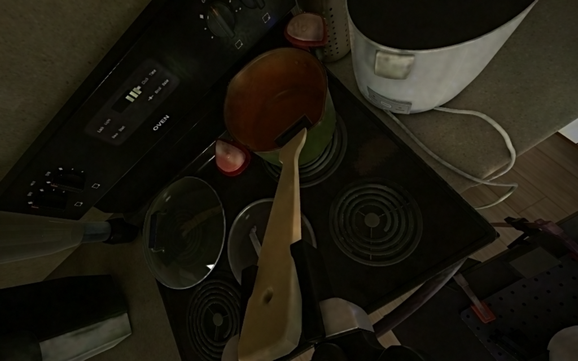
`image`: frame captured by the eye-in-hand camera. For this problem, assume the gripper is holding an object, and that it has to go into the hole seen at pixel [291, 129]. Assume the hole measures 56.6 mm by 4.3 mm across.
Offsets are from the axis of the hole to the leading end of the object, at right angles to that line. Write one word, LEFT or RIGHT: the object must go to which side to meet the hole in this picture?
LEFT
